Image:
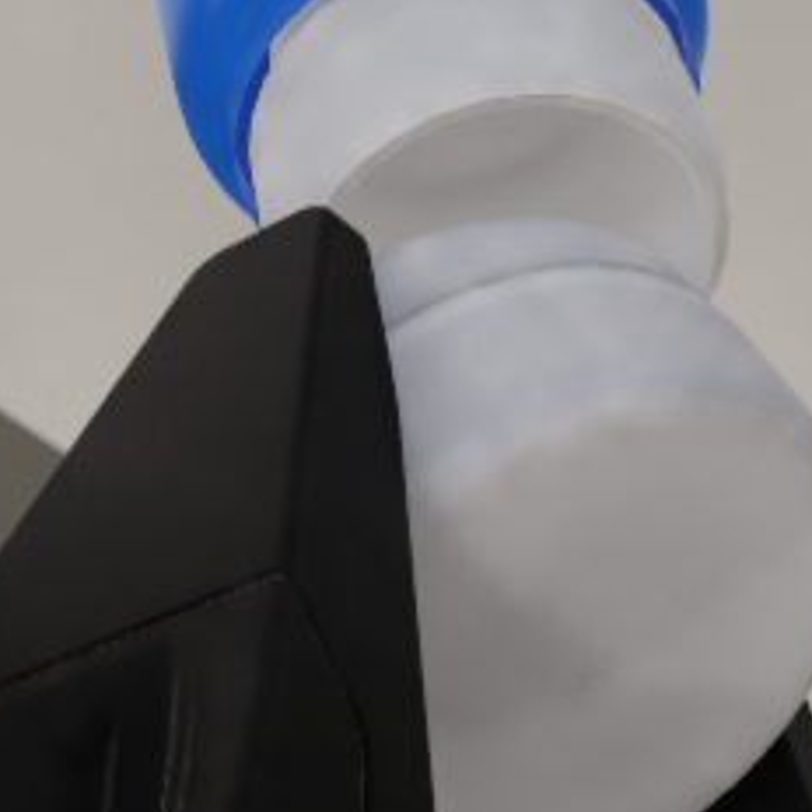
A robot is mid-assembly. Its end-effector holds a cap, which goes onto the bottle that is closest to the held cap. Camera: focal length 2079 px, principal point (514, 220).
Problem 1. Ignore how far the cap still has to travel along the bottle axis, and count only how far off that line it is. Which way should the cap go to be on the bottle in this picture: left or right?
right

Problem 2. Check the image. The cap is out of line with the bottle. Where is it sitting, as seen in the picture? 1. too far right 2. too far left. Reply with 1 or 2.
2

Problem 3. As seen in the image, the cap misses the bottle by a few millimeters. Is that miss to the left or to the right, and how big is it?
To the left, 7.8 mm

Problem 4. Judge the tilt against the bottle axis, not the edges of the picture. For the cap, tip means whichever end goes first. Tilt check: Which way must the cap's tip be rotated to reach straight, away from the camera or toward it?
The tip must be rotated 5° toward the camera.

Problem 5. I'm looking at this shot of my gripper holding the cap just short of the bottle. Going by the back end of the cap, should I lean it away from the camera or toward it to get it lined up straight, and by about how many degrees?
Away from the camera, 5°

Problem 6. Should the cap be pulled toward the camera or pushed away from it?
pulled

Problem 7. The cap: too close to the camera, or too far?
Too far

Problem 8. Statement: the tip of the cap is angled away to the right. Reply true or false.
false
